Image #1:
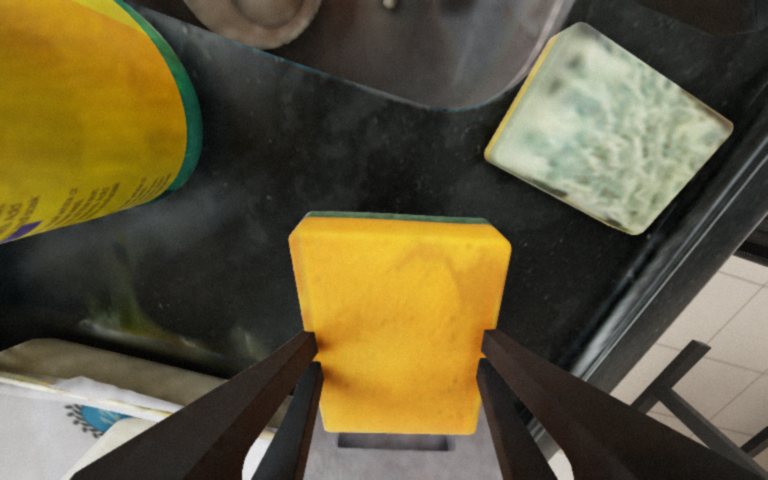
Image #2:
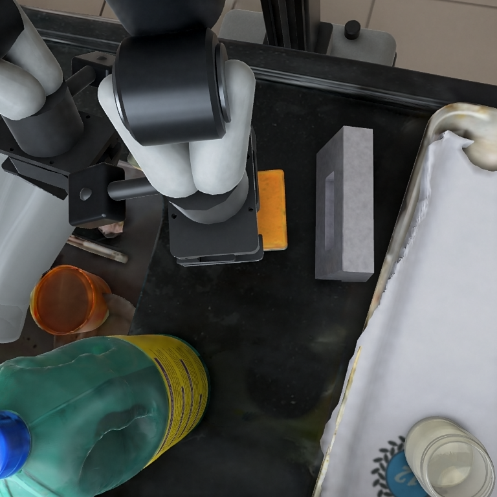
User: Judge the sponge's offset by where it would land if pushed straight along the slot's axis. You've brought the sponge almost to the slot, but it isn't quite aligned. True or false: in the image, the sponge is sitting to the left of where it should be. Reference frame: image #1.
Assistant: True

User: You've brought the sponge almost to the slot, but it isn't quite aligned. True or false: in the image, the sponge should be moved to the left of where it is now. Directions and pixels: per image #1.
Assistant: False

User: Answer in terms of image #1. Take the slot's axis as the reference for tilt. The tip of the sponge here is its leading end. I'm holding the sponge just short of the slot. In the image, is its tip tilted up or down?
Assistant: Down

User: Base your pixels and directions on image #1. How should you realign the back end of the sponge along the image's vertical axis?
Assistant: Tilt it down

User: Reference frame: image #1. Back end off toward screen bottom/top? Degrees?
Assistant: Toward screen top, 16°

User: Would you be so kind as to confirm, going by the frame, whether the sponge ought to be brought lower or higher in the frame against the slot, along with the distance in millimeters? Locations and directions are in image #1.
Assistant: Higher, 4.1 mm

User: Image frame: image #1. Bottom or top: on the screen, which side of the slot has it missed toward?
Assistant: bottom

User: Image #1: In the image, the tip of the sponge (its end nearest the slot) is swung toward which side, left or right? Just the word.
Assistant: right

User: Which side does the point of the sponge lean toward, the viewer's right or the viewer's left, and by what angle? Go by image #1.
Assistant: The viewer's right, 4°

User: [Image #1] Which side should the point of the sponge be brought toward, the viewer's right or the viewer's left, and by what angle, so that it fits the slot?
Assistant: The viewer's left, 4°
